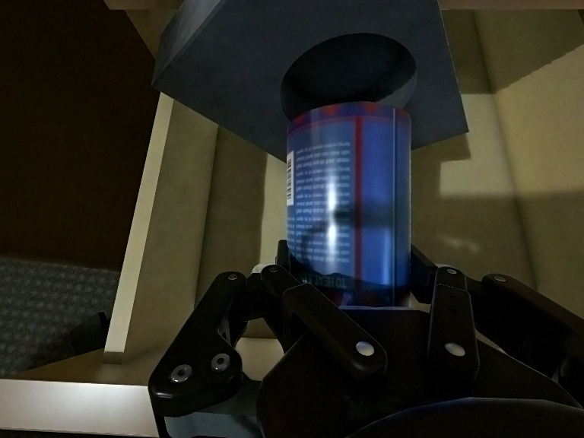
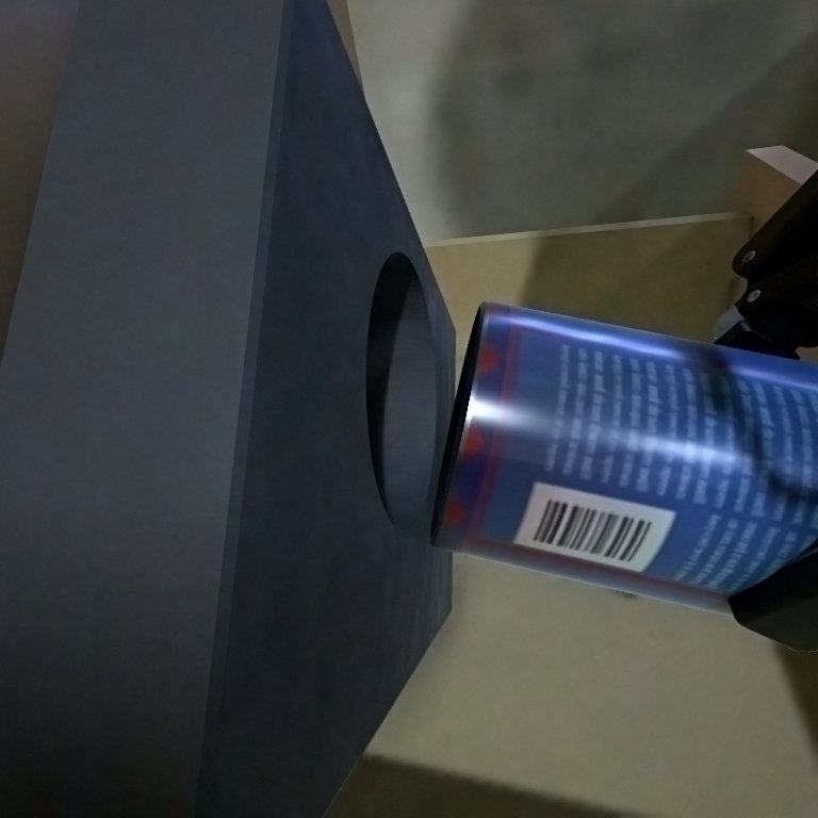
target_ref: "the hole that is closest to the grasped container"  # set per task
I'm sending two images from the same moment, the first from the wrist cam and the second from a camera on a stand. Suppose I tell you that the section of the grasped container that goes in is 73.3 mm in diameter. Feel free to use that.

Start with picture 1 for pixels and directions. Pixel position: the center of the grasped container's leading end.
(345, 128)
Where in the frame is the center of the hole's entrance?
(344, 98)
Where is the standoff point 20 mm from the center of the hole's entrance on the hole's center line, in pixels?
(346, 127)
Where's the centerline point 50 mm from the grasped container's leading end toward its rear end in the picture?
(345, 208)
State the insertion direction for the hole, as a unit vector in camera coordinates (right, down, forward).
[0.00, -0.96, 0.28]
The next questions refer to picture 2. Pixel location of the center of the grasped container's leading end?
(454, 422)
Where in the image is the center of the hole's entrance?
(411, 393)
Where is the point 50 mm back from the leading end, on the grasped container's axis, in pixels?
(621, 457)
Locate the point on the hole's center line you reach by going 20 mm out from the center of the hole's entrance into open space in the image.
(482, 391)
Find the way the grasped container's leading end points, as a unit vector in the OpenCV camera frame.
[-0.98, -0.21, 0.07]
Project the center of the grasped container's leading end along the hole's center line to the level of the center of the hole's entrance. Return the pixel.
(420, 422)
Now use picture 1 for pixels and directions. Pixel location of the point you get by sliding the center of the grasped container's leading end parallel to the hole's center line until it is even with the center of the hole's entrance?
(344, 113)
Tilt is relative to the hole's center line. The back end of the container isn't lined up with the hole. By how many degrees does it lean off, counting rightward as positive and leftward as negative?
-4°
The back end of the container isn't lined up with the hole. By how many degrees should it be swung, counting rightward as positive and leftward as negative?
+4°
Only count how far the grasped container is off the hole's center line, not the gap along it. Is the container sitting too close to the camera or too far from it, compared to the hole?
Too far
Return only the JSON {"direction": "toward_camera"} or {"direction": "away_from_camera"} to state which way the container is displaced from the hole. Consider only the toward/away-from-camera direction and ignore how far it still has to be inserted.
{"direction": "away_from_camera"}
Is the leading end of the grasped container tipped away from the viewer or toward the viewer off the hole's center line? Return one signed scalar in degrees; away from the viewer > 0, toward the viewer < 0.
-16
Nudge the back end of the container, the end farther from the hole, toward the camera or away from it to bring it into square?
Toward the camera
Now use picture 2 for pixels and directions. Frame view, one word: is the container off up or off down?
down
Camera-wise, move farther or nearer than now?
Nearer
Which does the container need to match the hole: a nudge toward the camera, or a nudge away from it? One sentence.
It needs a nudge toward the camera.
